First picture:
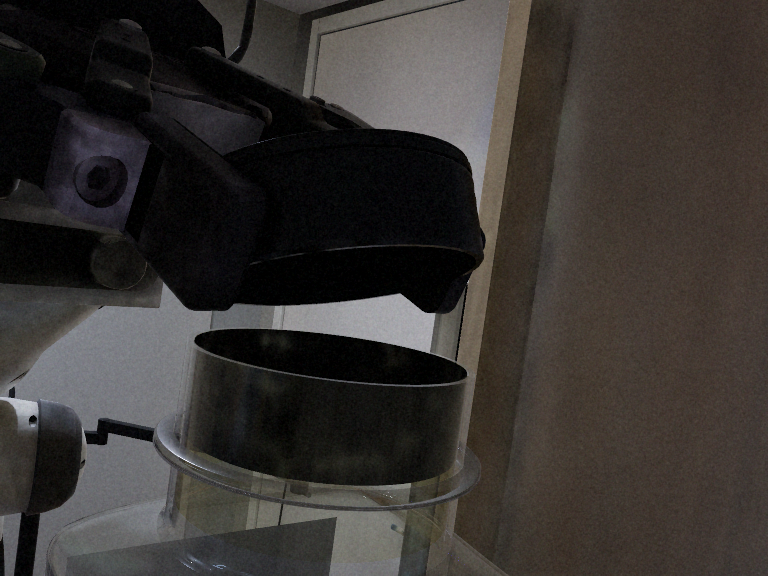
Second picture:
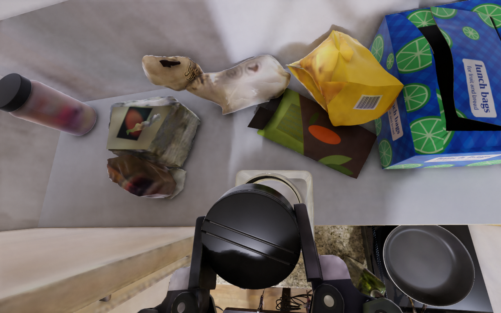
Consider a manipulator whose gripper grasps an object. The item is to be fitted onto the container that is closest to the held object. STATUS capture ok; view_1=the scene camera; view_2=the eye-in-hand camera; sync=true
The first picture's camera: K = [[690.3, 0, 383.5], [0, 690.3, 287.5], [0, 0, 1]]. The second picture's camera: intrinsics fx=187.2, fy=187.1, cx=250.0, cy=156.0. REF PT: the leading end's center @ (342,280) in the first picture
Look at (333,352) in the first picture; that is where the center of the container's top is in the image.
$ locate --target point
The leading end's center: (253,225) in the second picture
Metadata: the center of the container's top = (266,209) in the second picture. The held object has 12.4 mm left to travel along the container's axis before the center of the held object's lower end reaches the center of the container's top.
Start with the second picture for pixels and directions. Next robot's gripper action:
Swing the object's back end 3° left and 19° toward the top of the picture, pivoting on its leading end. Shift the object 7.0 mm right and 10.0 mm toward the top of the picture. Then slide it straight on.
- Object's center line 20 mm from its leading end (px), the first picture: (331,182)
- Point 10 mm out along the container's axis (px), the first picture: (340,297)
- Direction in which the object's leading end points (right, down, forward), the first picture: [0.11, 0.98, -0.17]
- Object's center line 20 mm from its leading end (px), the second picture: (248,242)
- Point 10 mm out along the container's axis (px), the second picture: (264,209)
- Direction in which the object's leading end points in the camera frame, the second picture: [0.14, -0.09, 0.99]
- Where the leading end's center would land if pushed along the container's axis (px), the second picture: (256,223)
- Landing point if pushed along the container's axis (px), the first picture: (333,342)
